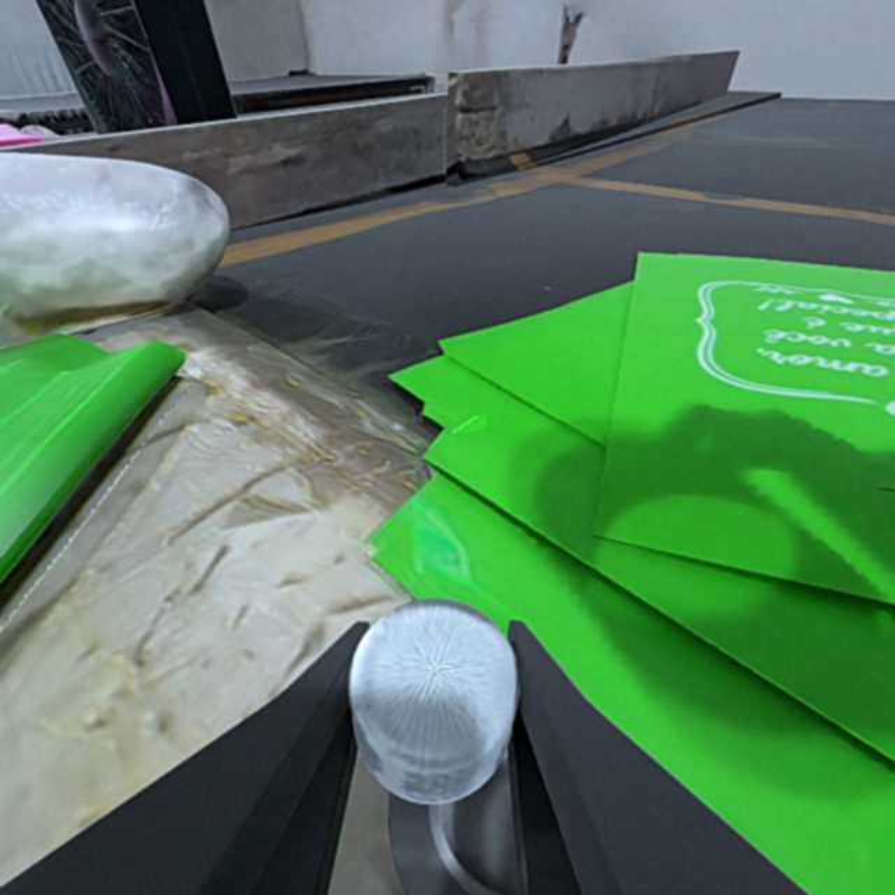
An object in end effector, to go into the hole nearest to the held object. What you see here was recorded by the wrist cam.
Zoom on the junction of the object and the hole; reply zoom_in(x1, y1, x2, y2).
zoom_in(120, 385, 630, 895)
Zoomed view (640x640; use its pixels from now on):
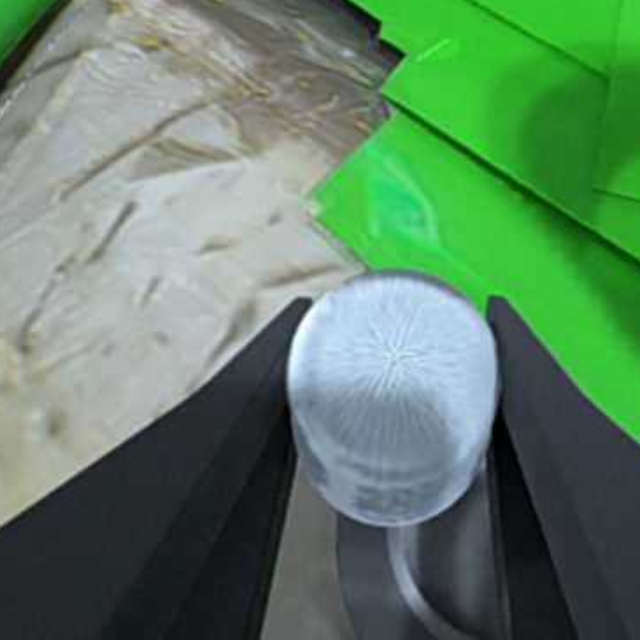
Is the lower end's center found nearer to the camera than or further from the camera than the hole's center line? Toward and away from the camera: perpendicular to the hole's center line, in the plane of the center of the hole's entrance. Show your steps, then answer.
Lower end at (392, 407), hole at (487, 521)
Gap along the axis ≈ 31.4 mm
Pushed straight in, it lands at (400, 476)
Its miss has a component of 40.4 px further from the camera
Scale that way ≈ 6.2 px/mm
Offset = 40.4 / 6.2 = 6.5 mm
Answer: Further
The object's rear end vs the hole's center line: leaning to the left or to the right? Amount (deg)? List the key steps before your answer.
Lower end at (392, 407)
10 mm back along its center line: (393, 380)
If it were straight, that would be at (389, 379)
The difference has a component of 4.3 px to the right
At about 6.63 px/mm, that's 4.3 / 6.63 = 0.6 mm
Its rear end leans asin(0.6 / 10) = 3° that way, so its lower end points to the left
Answer: Right, 3°
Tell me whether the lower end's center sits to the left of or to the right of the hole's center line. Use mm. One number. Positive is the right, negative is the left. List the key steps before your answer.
Lower end at (392, 407), hole at (487, 521)
Gap along the axis ≈ 31.4 mm
Pushed straight in, it lands at (400, 476)
Its miss has a component of 87.8 px to the left
Scale that way ≈ 5.3 px/mm
Offset = 87.8 / 5.3 = 16.6 mm
Answer: -16.6
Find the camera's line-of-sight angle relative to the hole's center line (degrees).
15°
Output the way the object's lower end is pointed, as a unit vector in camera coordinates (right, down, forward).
[-0.03, 0.76, 0.65]
